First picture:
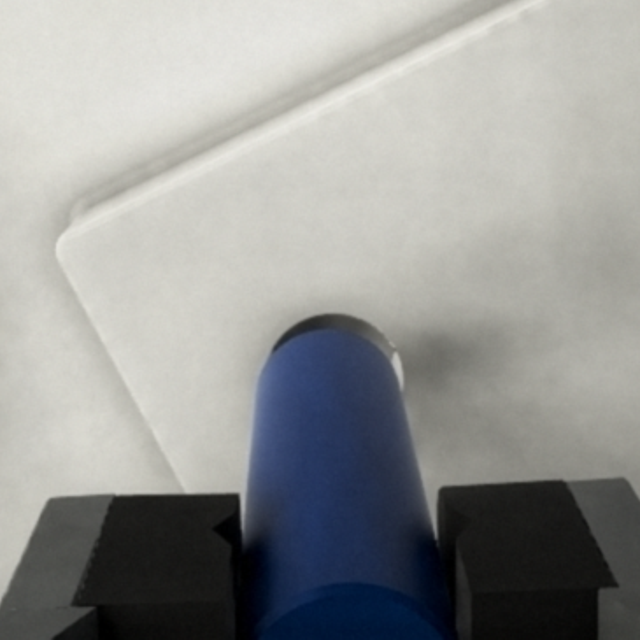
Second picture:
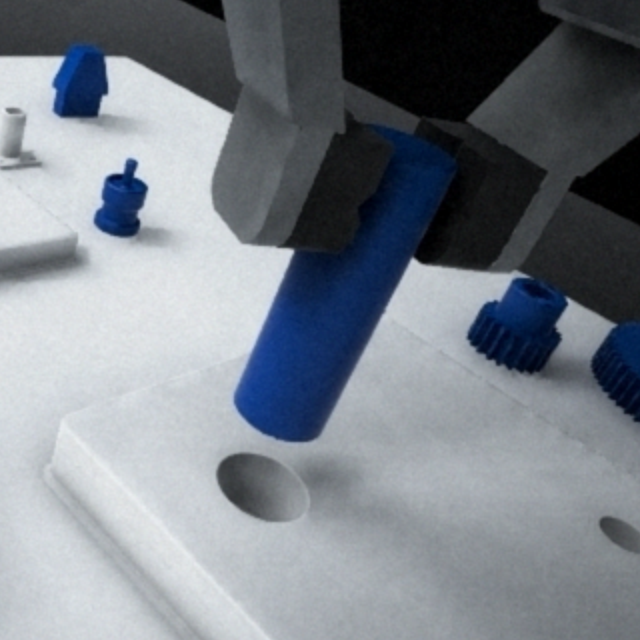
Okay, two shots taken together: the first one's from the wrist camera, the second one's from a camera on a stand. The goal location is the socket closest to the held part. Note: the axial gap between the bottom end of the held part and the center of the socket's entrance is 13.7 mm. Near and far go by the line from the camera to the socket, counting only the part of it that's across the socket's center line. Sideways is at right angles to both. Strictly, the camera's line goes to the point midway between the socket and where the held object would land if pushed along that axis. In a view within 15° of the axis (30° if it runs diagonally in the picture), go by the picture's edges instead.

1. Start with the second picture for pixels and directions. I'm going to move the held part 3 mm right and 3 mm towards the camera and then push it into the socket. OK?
Yes. It's already straight, so go ahead.
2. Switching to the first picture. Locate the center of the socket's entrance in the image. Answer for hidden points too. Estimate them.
(333, 380)
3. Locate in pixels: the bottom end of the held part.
(327, 397)
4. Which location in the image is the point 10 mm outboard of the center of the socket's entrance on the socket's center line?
(333, 415)
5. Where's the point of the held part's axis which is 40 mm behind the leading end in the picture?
(343, 617)
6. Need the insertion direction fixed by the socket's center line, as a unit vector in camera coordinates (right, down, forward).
[0.01, -0.14, 0.99]
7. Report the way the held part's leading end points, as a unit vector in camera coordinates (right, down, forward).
[-0.03, -0.12, 0.99]
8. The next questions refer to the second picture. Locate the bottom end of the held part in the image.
(277, 413)
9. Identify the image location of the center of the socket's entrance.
(263, 485)
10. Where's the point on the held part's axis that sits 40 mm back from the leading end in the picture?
(375, 202)
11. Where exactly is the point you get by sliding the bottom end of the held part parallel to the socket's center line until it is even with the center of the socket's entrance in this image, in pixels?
(252, 470)
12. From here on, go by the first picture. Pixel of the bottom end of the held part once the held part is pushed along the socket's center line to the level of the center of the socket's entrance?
(328, 350)
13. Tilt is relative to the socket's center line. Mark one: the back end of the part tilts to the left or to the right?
right
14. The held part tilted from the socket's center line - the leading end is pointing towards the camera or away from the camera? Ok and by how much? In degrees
Away, 1 deg
